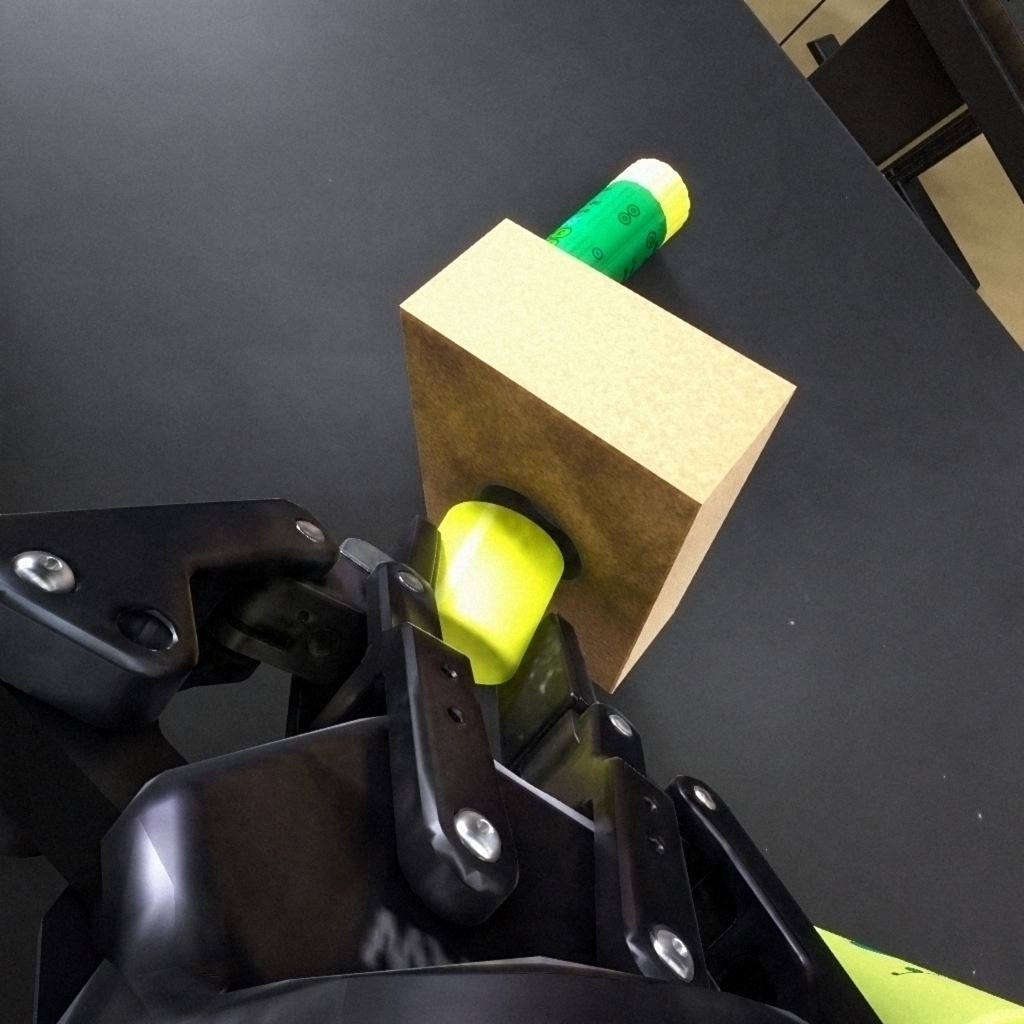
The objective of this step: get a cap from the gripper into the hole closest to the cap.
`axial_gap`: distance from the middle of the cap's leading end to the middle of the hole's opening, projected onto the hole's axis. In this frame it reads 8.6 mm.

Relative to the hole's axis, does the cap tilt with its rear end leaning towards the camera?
Yes
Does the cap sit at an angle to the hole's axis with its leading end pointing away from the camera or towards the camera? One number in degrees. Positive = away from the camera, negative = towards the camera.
+10
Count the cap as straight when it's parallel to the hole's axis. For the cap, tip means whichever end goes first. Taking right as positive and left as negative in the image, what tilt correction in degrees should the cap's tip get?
13°
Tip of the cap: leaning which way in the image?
Left
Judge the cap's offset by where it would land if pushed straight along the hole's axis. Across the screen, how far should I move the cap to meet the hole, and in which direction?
2.7 mm to the right
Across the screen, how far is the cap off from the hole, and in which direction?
2.7 mm to the left
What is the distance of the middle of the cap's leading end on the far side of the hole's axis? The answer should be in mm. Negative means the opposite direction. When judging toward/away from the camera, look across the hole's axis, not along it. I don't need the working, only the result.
-4.7
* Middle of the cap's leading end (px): [503, 545]
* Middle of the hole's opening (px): [529, 533]
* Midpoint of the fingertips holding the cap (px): [470, 602]
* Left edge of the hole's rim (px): [482, 490]
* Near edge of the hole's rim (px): [548, 513]
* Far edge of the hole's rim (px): [513, 550]
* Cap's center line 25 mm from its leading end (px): [458, 631]
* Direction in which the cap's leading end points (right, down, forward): [0.40, -0.74, 0.55]
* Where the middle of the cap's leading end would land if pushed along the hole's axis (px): [526, 520]
